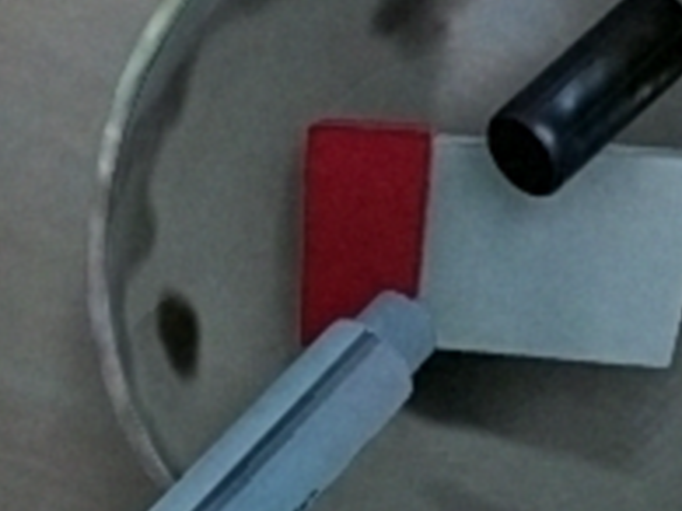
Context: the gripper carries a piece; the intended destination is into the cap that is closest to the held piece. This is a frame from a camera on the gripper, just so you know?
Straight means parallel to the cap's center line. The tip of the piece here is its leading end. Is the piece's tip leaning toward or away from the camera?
It's leaning away from the camera.

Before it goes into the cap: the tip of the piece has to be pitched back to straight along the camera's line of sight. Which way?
Toward the lens

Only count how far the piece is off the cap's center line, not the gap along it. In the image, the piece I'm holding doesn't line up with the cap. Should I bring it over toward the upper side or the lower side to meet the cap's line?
upper

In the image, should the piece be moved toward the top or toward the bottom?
Top

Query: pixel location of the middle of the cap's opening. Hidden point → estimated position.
(520, 158)

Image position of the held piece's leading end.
(427, 300)

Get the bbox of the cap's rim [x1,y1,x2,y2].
[488, 120, 552, 194]

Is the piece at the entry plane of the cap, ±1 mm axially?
no

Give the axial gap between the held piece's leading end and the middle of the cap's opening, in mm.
25

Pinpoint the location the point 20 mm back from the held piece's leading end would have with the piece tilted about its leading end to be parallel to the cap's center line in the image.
(329, 390)

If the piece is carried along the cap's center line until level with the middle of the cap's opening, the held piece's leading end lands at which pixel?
(543, 192)

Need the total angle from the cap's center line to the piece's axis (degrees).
12

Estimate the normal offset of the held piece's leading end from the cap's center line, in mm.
6
